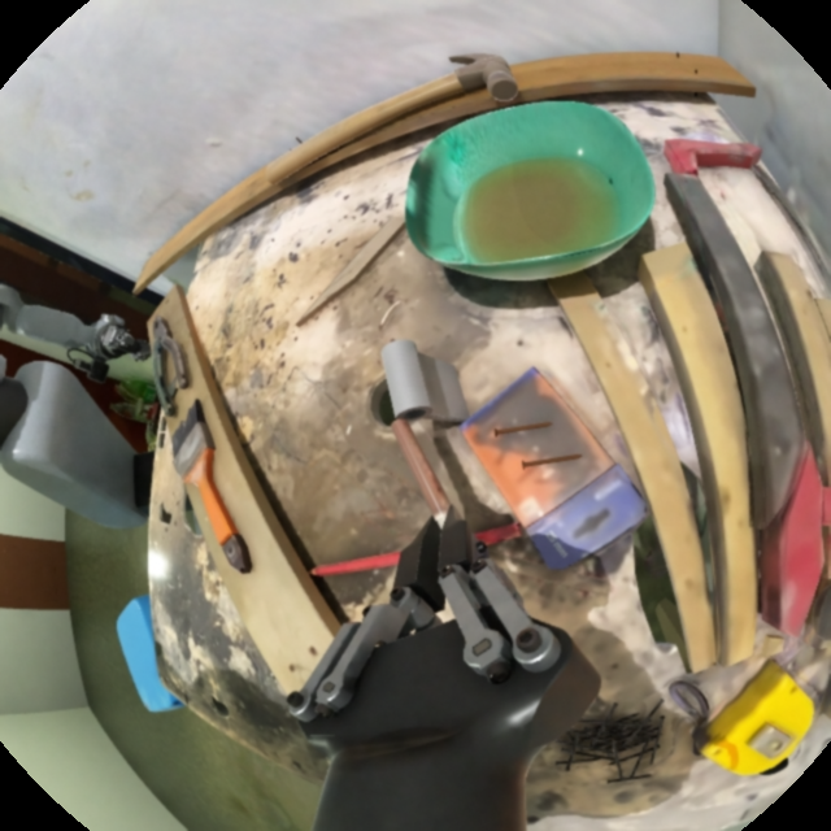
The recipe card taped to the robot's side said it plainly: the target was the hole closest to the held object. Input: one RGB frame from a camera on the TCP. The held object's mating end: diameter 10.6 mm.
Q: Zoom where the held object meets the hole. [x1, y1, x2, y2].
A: [340, 370, 470, 500]
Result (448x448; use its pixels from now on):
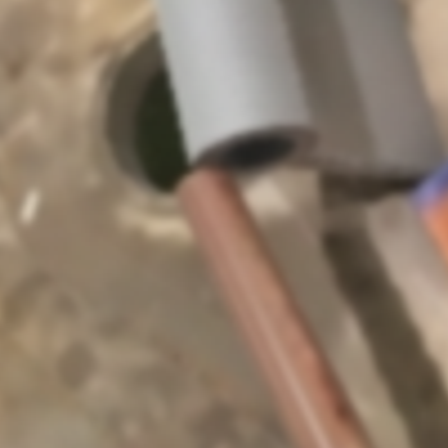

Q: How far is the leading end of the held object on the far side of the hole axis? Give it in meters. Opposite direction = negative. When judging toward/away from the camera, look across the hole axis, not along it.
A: 0.0000

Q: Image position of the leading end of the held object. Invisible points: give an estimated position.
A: [199, 178]

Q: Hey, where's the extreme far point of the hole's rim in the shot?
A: [258, 166]

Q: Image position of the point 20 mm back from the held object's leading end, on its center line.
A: [254, 287]

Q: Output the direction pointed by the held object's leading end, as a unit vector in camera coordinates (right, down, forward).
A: [-0.44, -0.84, 0.33]

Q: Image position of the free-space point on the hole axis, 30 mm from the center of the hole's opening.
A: [299, 330]

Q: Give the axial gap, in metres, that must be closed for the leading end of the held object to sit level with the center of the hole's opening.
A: 0.0020 m

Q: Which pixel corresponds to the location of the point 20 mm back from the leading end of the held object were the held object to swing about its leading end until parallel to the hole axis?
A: [226, 296]

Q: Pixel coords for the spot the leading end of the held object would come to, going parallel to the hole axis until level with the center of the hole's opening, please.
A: [197, 167]
